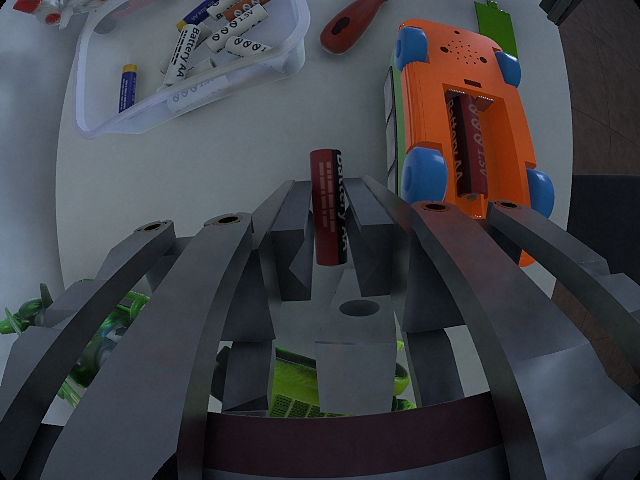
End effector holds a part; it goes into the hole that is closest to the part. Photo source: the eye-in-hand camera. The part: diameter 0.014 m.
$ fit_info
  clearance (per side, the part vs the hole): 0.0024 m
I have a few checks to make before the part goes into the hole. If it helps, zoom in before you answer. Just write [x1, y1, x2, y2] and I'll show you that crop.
[230, 130, 470, 370]
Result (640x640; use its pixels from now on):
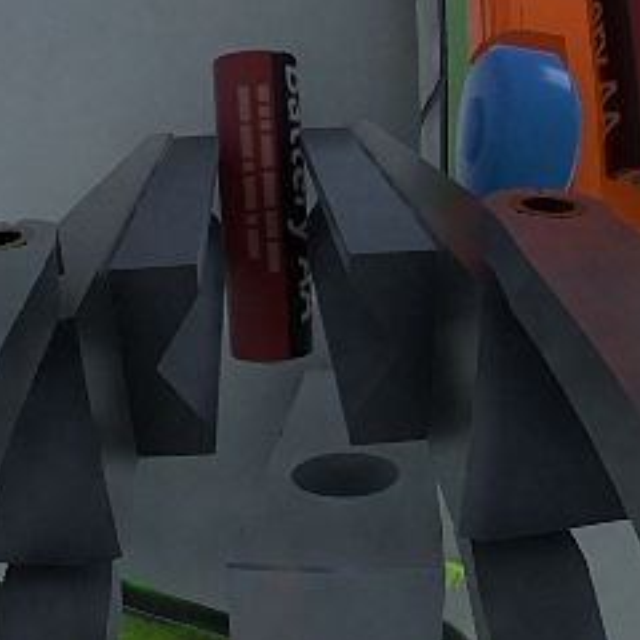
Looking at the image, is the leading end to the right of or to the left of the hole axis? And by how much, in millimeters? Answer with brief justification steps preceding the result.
Leading end at (272, 361), hole at (345, 473)
Gap along the axis ≈ 20.9 mm
Pushed straight in, it lands at (278, 476)
Its miss has a component of 67.3 px to the left
Scale that way ≈ 5.76 px/mm
Offset = 67.3 / 5.76 = 11.7 mm
Answer: Left, 11.7 mm
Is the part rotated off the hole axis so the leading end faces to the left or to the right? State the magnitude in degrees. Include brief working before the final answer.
Leading end at (272, 361)
50 mm back along its center line: (253, 58)
If it were straight, that would be at (254, 54)
The difference has a component of 2.7 px to the left
At about 6.2 px/mm, that's 2.7 / 6.2 = 0.4 mm
Its back end leans asin(0.4 / 50) = 0° that way
Answer: 0°
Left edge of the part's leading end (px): (232, 363)
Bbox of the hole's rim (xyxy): [291, 452, 399, 497]
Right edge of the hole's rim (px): (399, 470)
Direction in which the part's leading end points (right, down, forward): [0.06, 0.99, 0.10]
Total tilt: 4°
